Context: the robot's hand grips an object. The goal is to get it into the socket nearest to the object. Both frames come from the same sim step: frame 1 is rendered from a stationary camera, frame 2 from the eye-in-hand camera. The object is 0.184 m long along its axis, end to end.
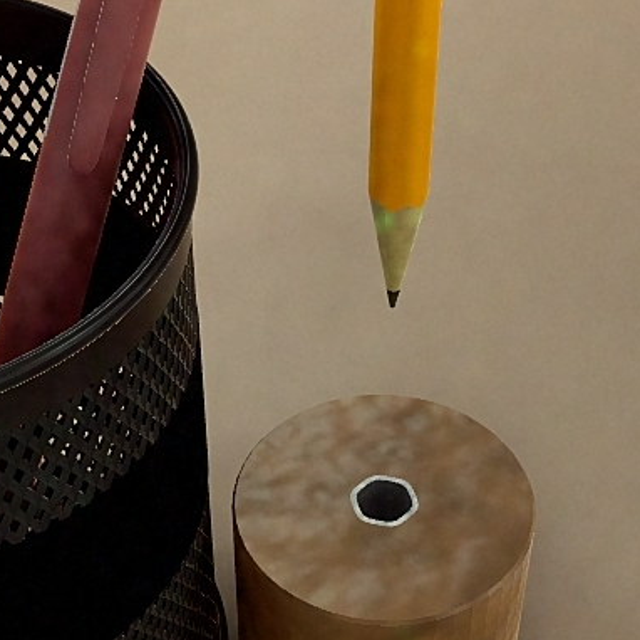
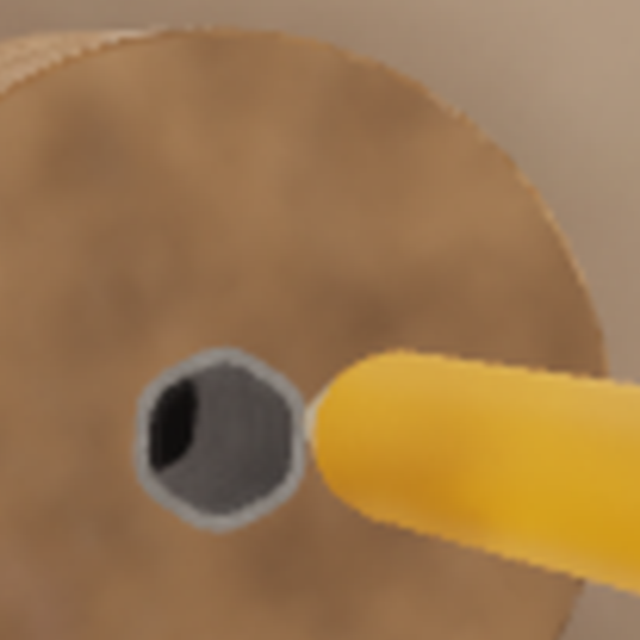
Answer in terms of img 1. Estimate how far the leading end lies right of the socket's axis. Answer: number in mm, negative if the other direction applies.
-0.2
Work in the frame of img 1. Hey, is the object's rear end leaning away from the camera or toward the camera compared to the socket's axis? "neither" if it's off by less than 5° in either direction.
neither
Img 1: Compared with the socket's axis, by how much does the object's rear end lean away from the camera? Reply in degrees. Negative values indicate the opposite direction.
1
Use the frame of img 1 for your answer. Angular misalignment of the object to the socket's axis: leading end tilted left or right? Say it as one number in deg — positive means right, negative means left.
0
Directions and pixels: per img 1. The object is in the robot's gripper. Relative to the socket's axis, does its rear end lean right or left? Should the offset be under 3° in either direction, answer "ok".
ok
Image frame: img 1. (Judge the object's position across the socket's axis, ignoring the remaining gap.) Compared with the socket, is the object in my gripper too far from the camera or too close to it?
It's too far from the camera.
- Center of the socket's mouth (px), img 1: (384, 500)
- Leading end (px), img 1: (392, 306)
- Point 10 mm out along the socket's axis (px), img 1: (386, 452)
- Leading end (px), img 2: (307, 418)
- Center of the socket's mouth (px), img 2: (220, 439)
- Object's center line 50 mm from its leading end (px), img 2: (581, 475)
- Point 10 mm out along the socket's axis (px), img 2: (261, 452)
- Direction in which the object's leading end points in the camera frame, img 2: [-0.20, -0.04, 0.98]
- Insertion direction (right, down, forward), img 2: [-0.21, -0.05, 0.98]
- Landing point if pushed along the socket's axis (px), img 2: (169, 380)
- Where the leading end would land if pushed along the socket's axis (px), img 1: (383, 478)
